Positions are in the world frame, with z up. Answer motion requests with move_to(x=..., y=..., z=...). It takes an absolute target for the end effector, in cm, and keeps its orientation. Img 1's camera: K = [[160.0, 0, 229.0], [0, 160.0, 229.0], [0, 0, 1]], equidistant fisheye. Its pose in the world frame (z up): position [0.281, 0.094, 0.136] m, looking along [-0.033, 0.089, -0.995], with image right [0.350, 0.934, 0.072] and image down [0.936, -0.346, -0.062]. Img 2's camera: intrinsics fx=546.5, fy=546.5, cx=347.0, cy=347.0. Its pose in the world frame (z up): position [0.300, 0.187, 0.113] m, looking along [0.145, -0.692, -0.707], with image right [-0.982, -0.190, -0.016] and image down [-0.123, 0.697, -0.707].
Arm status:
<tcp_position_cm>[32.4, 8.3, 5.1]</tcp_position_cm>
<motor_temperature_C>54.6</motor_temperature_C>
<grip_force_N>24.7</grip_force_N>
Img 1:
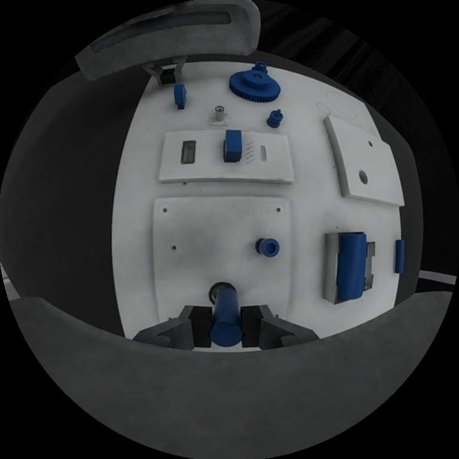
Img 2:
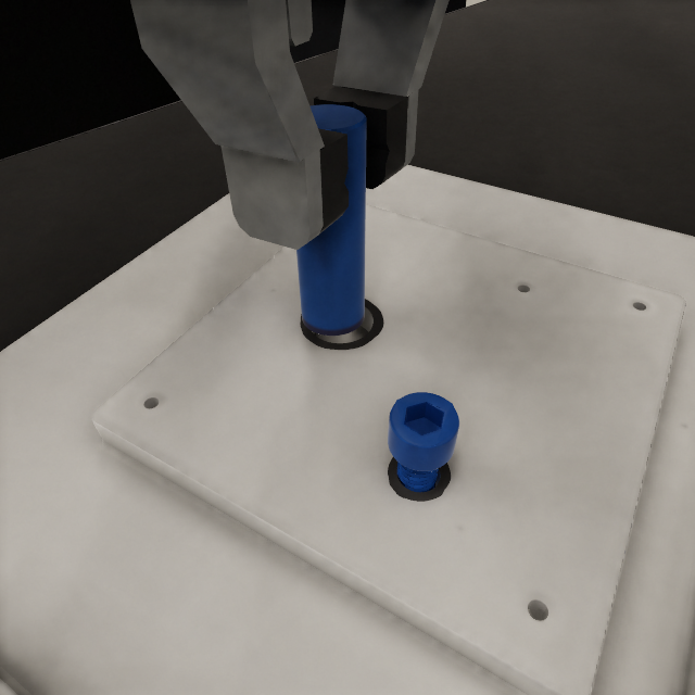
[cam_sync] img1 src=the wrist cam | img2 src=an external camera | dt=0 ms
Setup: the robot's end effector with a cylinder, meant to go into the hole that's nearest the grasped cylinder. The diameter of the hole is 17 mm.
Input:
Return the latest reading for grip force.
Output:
24.7 N
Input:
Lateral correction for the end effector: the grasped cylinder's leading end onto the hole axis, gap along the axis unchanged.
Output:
move_to(x=32.3, y=8.0, z=5.1)
